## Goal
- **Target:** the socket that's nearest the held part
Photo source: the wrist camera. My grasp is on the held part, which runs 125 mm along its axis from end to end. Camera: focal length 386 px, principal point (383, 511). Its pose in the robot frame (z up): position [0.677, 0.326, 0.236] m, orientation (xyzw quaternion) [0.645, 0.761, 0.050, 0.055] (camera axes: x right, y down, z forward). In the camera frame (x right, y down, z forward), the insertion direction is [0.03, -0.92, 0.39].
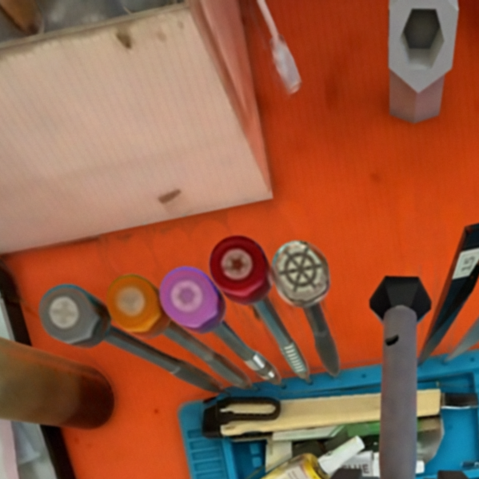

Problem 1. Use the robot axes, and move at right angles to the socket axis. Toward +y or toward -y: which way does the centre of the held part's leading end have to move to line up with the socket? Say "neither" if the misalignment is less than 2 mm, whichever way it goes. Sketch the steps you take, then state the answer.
Move to the right ≈ 6.9 mm, along [-0.18, 0.98, 0.06]
Move further from the camera ≈ 0.1 mm, along [0.51, 0.15, -0.85]
y: 6.9 × 0.98 + 0.1 × 0.15 = 6.8 mm
Final answer: +y

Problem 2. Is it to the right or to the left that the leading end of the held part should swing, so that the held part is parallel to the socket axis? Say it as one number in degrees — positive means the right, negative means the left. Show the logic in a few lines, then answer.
Leading end at (400, 297)
30 mm back along its center line: (398, 400)
If it were straight, that would be at (399, 393)
The difference has a component of 0.8 px to the left
At about 4.49 px/mm, that's 0.8 / 4.49 = 0.2 mm
Its rear end leans asin(0.2 / 30) = 0° that way
Final answer: 0

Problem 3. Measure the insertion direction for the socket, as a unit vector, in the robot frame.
[-0.84, -0.12, -0.53]

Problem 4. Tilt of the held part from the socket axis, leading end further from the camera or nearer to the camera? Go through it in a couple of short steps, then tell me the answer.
If it were straight, the held part would be seen about 38° from end-on
It's seen about 43° from end-on
Its rear end leans 43 - 38 = 5° further from the camera, so its leading end points nearer to the camera
Final answer: Nearer

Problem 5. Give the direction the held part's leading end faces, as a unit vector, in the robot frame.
[-0.88, -0.13, -0.45]

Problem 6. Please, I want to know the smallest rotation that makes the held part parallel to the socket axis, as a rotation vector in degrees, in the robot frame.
[1, -5, 0]

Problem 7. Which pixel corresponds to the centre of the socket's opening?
(421, 40)

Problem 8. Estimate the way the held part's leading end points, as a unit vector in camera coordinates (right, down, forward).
[0.03, -0.95, 0.32]

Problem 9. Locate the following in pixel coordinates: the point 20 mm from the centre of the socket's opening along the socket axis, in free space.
(422, 63)

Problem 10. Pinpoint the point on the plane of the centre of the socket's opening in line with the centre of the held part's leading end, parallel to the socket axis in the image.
(404, 42)
